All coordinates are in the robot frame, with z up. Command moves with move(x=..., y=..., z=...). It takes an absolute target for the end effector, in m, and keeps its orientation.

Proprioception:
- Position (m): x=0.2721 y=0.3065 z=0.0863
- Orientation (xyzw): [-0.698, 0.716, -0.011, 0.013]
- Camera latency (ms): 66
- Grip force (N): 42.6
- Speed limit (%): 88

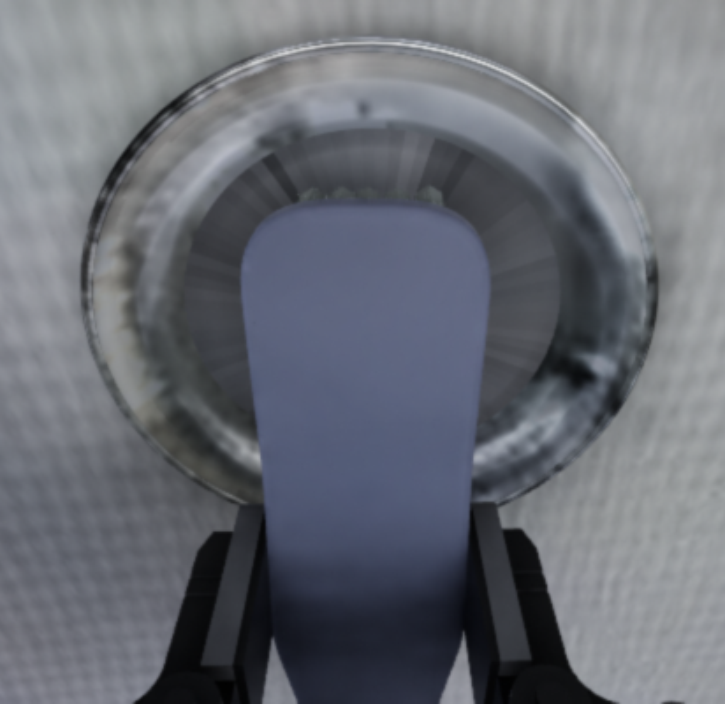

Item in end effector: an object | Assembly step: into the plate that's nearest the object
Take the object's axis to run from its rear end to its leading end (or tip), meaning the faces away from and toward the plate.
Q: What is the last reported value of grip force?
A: 42.6 N

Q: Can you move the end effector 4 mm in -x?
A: move(x=0.2681, y=0.3065, z=0.0863)
